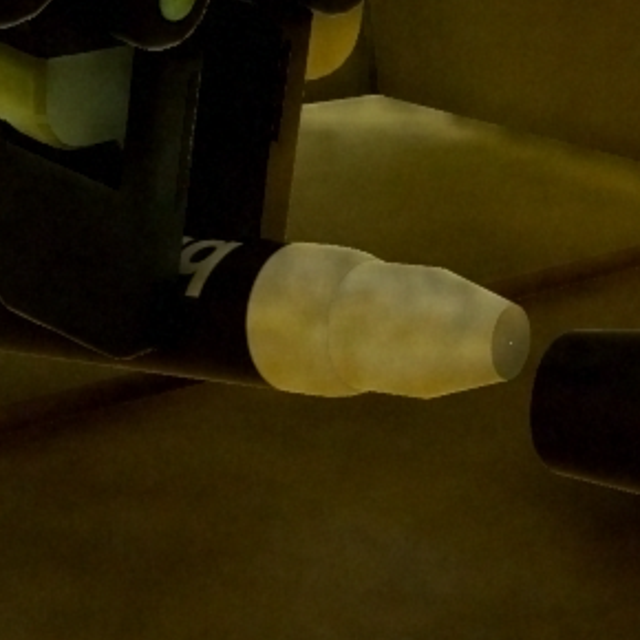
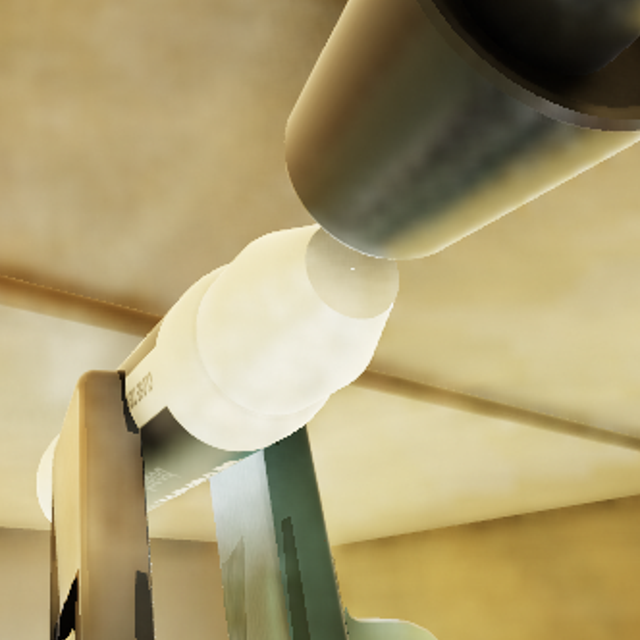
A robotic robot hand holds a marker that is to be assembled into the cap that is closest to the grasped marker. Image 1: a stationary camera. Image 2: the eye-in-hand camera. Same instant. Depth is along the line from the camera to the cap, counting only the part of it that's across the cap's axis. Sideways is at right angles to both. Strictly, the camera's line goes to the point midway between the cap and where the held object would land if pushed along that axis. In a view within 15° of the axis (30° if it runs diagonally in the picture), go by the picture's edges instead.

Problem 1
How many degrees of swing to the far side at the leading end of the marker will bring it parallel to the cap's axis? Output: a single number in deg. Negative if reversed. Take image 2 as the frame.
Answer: -1
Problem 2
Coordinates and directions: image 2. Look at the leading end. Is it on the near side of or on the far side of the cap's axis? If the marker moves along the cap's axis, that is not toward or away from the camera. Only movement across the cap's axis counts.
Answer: Near side
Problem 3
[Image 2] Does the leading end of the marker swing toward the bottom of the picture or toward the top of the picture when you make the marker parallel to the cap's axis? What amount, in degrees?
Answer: 1° up
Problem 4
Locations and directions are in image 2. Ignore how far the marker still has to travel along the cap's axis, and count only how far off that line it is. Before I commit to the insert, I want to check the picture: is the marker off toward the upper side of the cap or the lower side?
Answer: It's off toward the lower side in the picture.
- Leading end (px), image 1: [511, 342]
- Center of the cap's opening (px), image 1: [566, 401]
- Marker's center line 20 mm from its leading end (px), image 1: [358, 324]
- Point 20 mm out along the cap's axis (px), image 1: [406, 381]
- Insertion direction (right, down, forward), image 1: [0.91, 0.09, -0.41]
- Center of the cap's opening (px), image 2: [377, 165]
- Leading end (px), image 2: [352, 268]
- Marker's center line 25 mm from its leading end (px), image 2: [246, 354]
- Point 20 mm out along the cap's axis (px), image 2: [287, 259]
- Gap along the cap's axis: 6 mm
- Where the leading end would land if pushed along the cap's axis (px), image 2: [387, 238]
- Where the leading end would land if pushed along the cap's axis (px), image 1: [562, 347]
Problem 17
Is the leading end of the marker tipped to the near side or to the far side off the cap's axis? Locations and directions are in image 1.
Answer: Near side
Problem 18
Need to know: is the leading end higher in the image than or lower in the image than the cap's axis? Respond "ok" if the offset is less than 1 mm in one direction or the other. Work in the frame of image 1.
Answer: Higher
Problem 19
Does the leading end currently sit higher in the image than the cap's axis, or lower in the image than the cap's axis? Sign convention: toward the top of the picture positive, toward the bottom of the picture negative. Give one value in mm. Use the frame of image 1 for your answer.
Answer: 6
